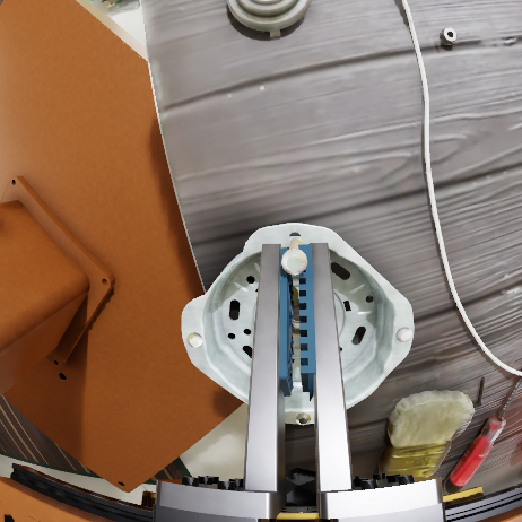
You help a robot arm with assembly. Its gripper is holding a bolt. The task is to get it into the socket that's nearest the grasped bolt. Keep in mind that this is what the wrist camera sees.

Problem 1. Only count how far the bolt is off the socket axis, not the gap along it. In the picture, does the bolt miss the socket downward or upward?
It misses upward in the picture.
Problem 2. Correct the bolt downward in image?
Yes
